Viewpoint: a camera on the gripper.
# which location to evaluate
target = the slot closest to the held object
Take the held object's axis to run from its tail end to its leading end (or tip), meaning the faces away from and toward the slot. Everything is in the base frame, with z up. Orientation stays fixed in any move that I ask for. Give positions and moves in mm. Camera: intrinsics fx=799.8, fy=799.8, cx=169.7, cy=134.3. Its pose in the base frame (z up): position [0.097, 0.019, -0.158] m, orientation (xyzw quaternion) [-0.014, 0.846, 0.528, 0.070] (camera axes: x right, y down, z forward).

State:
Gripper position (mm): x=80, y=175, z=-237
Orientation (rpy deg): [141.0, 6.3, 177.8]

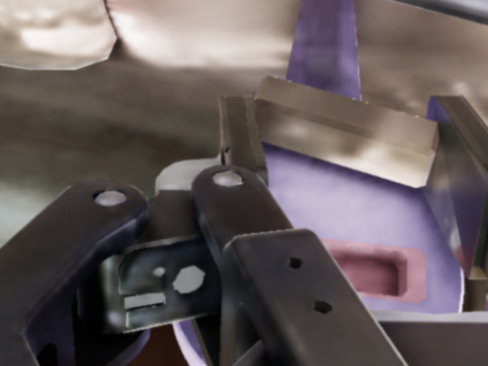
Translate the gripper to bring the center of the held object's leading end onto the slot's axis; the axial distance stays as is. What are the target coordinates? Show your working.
Now at x=80, y=175, z=-237
Move by x=4, y=0, z=25
x: 80 + 4 = 84
y: 175 + 0 = 175
z: -237 + 25 = -212
=> x=84, y=175, z=-212
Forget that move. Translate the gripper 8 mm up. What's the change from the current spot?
x=0, y=0, z=8
